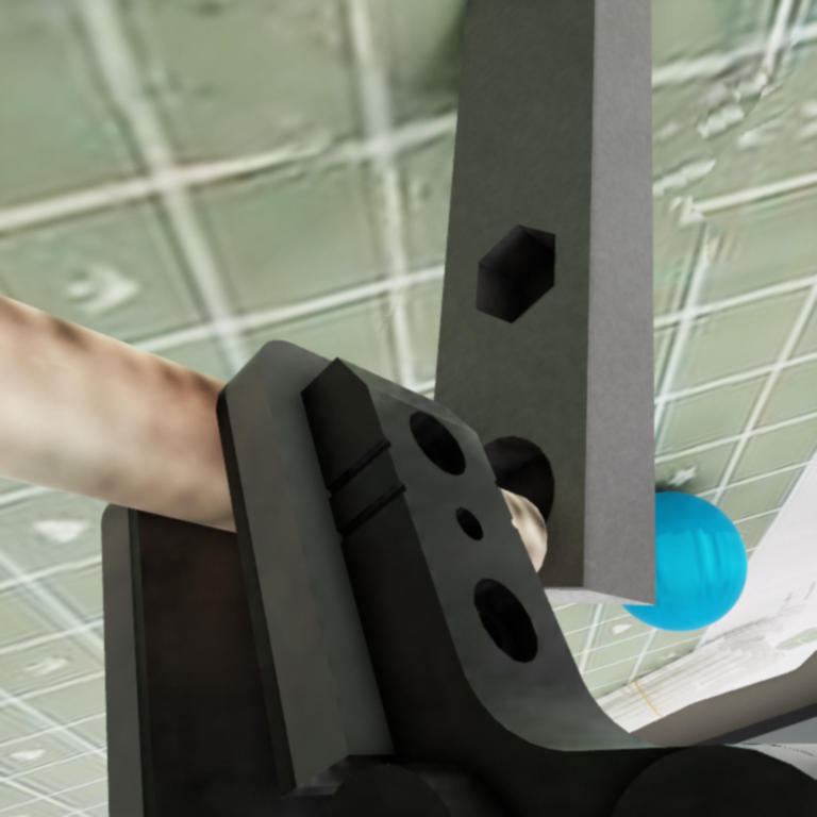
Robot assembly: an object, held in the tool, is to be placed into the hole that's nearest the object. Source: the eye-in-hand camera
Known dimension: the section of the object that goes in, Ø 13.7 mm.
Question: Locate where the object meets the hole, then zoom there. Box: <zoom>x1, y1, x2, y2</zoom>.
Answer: <zoom>367, 310, 817, 760</zoom>
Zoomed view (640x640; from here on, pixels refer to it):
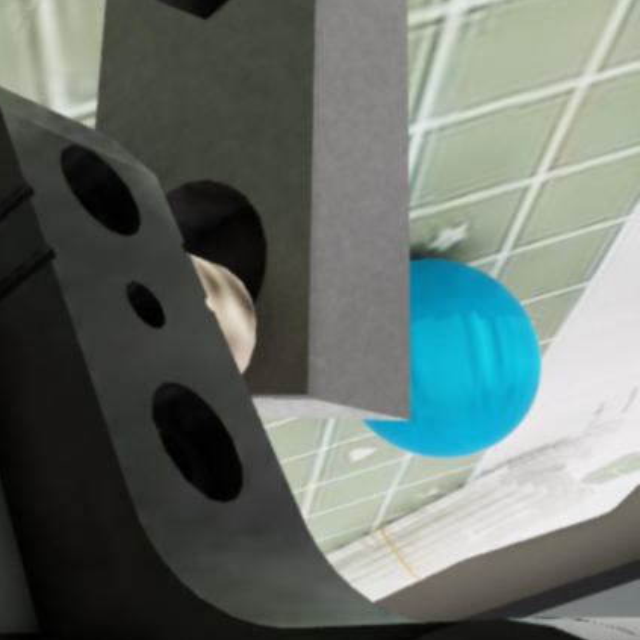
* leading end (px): (200,334)
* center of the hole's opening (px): (193,263)
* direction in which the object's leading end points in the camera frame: [0.68, 0.30, 0.67]
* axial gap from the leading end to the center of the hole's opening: 0.61 cm
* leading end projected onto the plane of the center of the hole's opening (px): (236,343)

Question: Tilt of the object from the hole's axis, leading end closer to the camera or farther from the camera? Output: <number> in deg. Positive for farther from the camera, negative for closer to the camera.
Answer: 0.2

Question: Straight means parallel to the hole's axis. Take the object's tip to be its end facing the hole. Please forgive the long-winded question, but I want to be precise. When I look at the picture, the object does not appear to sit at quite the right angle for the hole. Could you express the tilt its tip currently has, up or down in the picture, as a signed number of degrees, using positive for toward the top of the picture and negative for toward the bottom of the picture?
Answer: -1.7°

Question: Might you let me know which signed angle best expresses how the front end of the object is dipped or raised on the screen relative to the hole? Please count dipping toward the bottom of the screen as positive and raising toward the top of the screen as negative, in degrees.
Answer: +1.7°

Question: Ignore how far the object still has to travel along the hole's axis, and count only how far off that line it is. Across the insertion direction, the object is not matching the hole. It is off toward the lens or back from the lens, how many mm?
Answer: Toward the lens, 8.3 mm.

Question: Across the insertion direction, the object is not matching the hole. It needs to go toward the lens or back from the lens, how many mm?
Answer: Back from the lens, 8.3 mm.

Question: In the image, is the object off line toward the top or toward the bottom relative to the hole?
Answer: Toward the bottom

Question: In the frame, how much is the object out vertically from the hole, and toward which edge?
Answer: 6.6 mm, toward the bottom edge
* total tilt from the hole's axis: 1.7 degrees
